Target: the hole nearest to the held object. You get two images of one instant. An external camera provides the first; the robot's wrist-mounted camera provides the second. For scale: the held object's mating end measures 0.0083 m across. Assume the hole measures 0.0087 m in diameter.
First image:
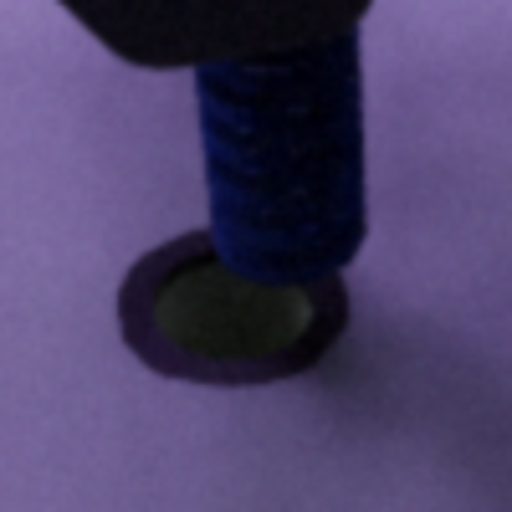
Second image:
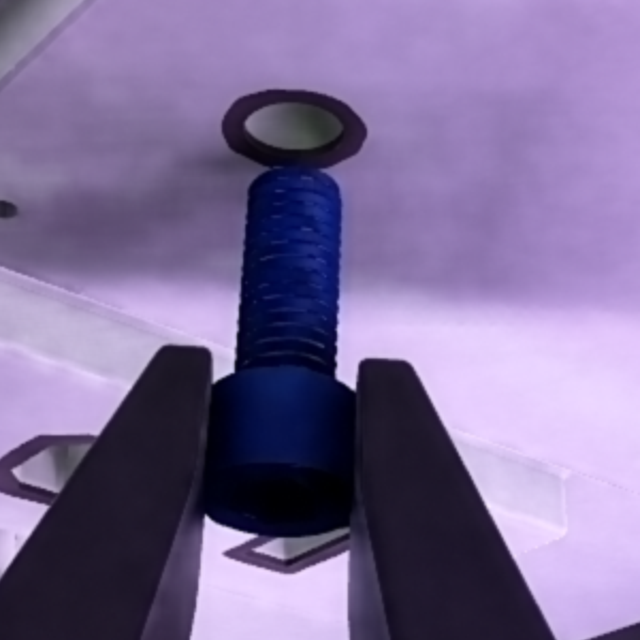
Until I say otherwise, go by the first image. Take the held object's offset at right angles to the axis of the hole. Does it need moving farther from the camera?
No.
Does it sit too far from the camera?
Yes.
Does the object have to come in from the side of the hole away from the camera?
Yes
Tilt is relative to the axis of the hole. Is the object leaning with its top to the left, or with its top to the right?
Top to the left
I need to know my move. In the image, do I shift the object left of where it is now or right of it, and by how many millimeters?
Left of it, 3.1 mm
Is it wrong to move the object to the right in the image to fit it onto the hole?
Yes
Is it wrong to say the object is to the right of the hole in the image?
No
